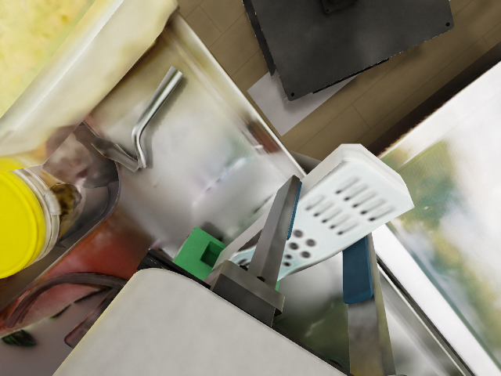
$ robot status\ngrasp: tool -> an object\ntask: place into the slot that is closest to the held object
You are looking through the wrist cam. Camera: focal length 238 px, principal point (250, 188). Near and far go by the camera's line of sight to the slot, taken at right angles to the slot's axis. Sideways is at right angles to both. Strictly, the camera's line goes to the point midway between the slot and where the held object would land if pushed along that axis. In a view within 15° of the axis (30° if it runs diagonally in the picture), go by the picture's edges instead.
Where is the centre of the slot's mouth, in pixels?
(226, 263)
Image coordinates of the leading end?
(237, 275)
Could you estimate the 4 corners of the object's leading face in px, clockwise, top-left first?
(220, 251), (260, 278), (255, 299), (211, 271)
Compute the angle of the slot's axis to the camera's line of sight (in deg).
35°
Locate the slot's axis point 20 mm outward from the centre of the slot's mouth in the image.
(235, 255)
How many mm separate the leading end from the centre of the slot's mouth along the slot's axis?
6.1 mm
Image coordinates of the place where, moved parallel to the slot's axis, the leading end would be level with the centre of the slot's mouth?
(234, 277)
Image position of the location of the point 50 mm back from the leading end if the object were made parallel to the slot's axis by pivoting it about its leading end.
(262, 255)
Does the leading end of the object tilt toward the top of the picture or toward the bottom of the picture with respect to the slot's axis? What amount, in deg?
Up, 1°
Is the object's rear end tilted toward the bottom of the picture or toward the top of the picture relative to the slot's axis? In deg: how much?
Down, 1°
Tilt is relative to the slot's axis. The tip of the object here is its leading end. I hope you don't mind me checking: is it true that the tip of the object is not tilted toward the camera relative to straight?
No
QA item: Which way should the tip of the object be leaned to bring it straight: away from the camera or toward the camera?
The tip should be leaned 2° away from the camera.
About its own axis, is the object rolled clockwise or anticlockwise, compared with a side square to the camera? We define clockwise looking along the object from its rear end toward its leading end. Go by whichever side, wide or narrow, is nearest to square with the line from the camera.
Anticlockwise
